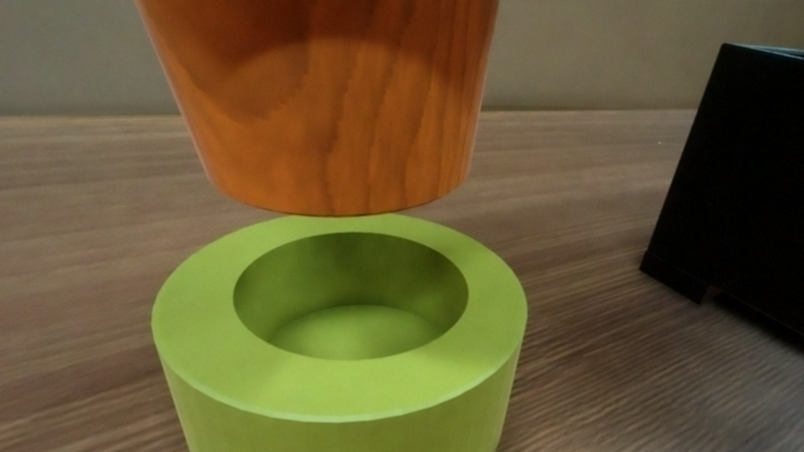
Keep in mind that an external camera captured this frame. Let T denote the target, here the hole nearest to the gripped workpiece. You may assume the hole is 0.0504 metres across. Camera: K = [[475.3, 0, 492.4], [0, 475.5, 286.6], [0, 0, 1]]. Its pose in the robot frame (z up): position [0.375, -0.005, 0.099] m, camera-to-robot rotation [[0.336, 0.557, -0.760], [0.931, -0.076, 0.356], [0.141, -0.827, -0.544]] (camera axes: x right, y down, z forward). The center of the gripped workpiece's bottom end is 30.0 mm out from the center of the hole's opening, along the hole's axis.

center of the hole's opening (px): [358, 284]
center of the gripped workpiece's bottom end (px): [347, 166]
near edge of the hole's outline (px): [360, 360]
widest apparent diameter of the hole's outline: 236 px
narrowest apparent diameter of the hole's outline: 128 px
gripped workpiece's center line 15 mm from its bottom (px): [338, 77]
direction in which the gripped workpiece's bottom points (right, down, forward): [-0.08, 0.83, 0.56]
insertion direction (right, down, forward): [-0.14, 0.83, 0.54]

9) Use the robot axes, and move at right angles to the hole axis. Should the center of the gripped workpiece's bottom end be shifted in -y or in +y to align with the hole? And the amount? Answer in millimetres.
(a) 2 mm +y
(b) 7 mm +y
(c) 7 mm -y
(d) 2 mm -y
a

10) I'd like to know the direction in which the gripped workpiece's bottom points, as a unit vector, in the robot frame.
[0.01, 0.06, -1.00]

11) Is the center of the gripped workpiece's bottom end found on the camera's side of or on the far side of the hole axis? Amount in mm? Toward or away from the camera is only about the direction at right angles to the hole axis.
6 mm to the camera's side

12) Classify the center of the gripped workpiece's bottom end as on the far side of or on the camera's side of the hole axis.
camera's side

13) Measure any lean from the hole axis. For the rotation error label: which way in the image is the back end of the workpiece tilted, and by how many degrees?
Left, 3.6°

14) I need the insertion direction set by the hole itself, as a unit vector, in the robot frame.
[0.00, 0.00, -1.00]

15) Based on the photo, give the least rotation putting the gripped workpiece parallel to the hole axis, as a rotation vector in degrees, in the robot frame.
[-4, 1, 0]
